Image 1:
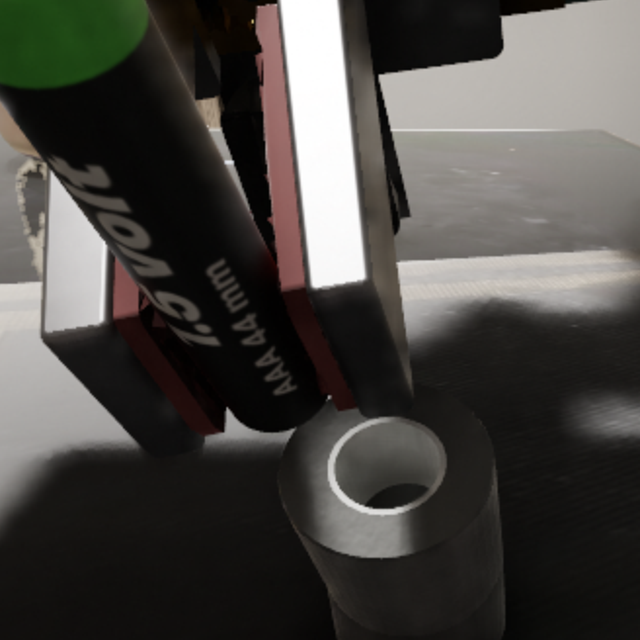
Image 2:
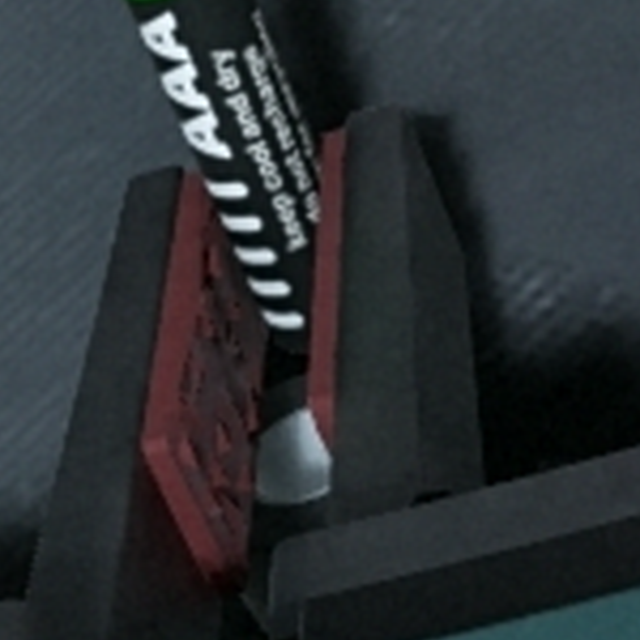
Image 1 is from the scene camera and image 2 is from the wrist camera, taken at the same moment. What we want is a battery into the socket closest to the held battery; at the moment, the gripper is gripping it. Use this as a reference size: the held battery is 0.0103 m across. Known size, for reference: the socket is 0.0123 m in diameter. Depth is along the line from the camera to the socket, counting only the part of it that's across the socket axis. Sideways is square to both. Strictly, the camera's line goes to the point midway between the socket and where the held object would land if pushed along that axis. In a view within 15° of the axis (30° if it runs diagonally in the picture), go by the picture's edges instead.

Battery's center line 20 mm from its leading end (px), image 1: [193, 247]
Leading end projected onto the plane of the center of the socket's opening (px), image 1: [316, 469]
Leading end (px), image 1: [281, 391]
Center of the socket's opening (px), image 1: [387, 464]
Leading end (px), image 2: [327, 322]
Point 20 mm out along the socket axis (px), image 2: [218, 298]
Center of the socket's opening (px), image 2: [307, 452]
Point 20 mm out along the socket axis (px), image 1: [352, 348]
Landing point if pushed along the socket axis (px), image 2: [388, 432]
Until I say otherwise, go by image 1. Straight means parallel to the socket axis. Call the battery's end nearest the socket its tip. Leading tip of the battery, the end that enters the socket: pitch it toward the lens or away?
Toward the lens
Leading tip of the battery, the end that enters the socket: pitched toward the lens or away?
Away
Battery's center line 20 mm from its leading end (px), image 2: [249, 140]
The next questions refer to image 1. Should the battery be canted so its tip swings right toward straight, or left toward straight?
Left
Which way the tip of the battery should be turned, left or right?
It should be turned to the left.
